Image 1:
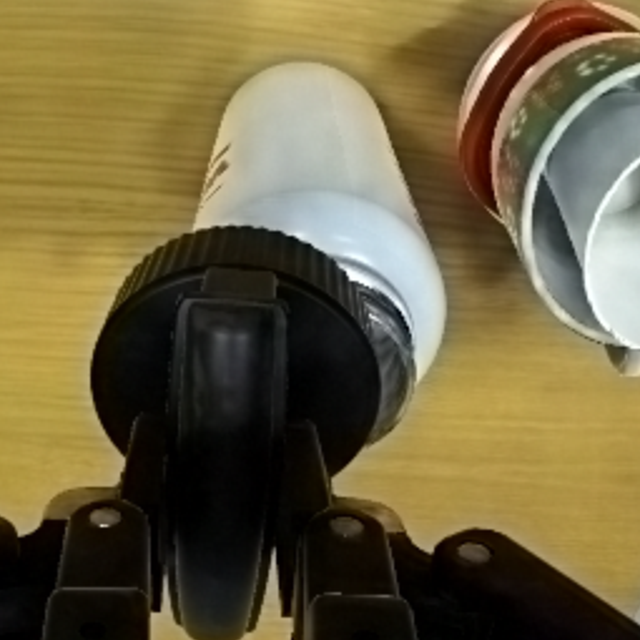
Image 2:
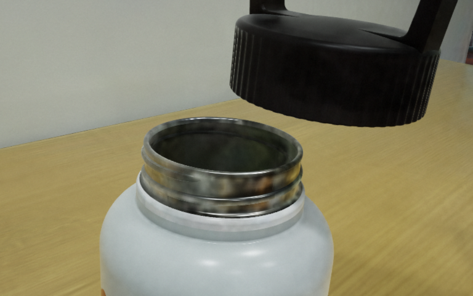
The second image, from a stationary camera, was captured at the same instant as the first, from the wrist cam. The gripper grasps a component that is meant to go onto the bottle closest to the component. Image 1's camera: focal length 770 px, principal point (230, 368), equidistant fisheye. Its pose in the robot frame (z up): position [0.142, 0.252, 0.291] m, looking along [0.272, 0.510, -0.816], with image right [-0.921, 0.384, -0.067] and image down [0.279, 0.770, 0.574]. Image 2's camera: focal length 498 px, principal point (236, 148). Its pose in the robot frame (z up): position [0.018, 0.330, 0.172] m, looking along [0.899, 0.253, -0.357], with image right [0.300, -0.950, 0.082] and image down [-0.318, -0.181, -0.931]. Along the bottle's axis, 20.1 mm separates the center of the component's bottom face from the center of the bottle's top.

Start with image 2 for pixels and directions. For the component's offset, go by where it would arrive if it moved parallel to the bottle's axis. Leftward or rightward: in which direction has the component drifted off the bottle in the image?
Rightward
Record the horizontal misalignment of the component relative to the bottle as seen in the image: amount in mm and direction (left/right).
34.1 mm right
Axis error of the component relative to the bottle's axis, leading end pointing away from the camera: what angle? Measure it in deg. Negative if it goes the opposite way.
0
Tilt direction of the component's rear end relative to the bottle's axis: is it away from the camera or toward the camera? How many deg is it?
0 degrees
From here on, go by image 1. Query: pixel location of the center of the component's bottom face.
(240, 346)
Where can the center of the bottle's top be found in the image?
(316, 387)
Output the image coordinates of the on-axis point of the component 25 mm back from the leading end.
(233, 405)
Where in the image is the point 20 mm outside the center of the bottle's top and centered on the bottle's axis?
(318, 430)
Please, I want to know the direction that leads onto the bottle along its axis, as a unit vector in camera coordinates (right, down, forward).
[0.07, -0.57, 0.82]
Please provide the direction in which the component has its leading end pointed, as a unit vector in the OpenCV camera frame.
[0.07, -0.56, 0.83]
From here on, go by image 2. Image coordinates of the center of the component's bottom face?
(324, 95)
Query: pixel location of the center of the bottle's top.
(224, 140)
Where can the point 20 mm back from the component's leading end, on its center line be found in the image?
(334, 38)
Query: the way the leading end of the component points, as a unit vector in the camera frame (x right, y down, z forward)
[-0.10, 0.93, 0.37]
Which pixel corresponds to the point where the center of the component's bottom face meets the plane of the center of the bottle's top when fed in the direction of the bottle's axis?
(317, 148)
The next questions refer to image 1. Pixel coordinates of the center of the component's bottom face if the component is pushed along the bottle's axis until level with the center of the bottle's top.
(244, 306)
